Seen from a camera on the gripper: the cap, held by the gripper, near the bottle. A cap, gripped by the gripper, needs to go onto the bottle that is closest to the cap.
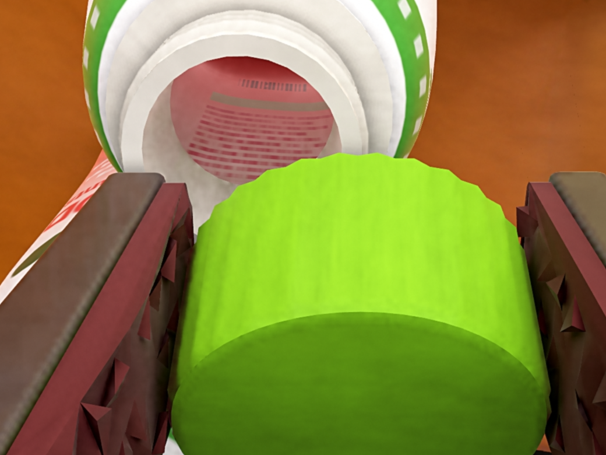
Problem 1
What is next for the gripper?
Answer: Tilt the cap's back end 2° right and 20° towards the camera, pivoting on its leading end. Shift the cap 11 mm left and 8 mm towards the camera. Then slide it straight on.
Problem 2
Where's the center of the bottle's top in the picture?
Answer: (242, 156)
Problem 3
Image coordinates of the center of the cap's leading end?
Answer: (356, 285)
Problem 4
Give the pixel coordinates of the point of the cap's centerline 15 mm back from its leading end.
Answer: (358, 422)
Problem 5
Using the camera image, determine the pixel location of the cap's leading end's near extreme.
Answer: (365, 151)
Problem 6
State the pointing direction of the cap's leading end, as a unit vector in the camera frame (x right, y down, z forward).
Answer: [0.00, -0.70, 0.72]
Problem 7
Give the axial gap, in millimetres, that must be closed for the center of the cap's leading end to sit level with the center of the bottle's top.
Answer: 12 mm
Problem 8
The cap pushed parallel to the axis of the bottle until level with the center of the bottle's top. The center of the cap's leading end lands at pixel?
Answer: (348, 232)
